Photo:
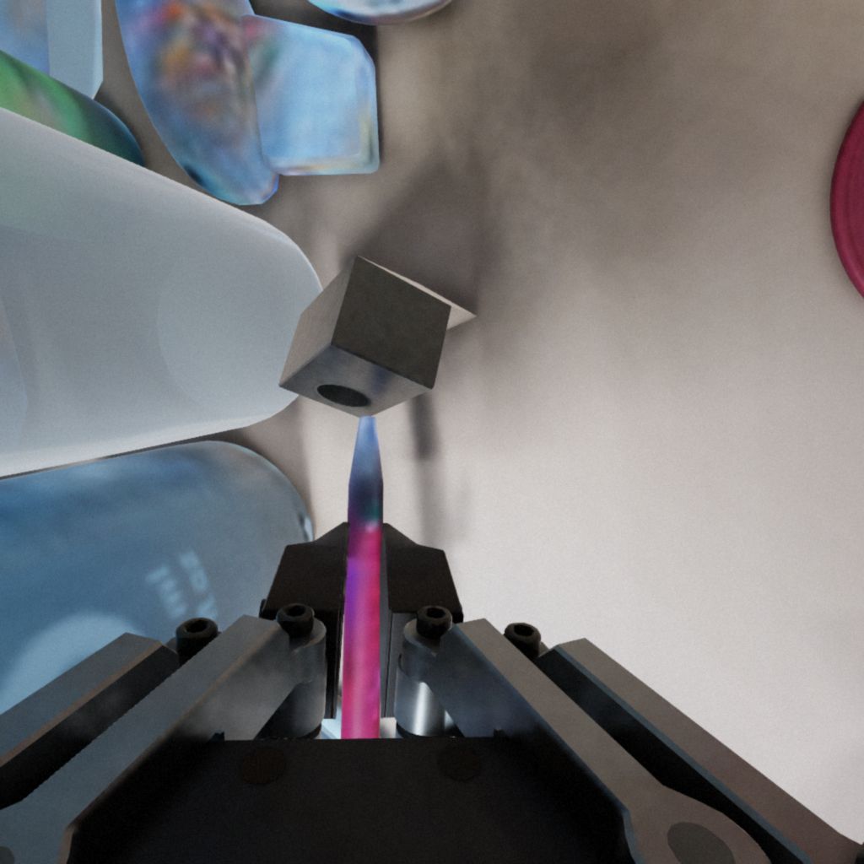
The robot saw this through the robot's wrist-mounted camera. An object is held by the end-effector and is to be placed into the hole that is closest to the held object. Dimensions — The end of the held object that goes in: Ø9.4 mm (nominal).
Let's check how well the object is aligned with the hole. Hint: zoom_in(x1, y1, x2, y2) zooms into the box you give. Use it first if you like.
zoom_in(270, 340, 480, 550)
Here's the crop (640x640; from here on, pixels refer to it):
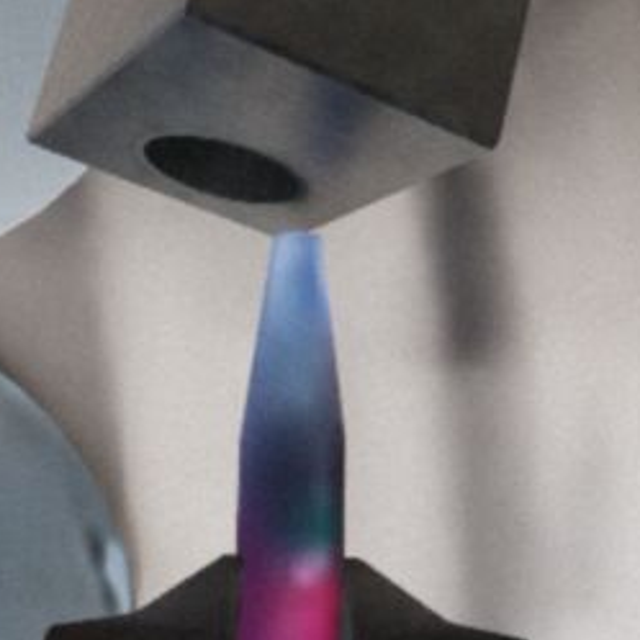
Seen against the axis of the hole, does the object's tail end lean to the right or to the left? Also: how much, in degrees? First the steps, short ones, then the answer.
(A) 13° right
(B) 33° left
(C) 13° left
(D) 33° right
Leading end at [297, 235]
30 mm back along its center line: [289, 570]
If it were straight, that would be at [214, 560]
The difference has a component of 77.9 px to the right
At about 11.56 px/mm, that's 77.9 / 11.56 = 6.7 mm
Its tail end leans asin(6.7 / 30) = 13° that way, so its leading end points to the left
Answer: A
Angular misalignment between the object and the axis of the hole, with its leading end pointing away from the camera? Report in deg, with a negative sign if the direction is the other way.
-9
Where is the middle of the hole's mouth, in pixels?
[222, 170]
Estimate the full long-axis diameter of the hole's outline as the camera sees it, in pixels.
163 px
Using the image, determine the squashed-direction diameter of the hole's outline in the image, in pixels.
54 px
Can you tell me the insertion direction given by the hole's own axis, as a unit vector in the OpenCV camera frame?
[0.20, -0.93, 0.31]
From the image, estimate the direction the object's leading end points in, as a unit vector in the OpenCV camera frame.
[0.01, -0.99, 0.12]
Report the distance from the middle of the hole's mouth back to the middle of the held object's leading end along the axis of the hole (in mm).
3.9 mm
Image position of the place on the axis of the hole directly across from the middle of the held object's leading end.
[211, 209]
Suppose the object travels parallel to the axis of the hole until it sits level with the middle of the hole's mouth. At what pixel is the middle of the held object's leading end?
[307, 196]
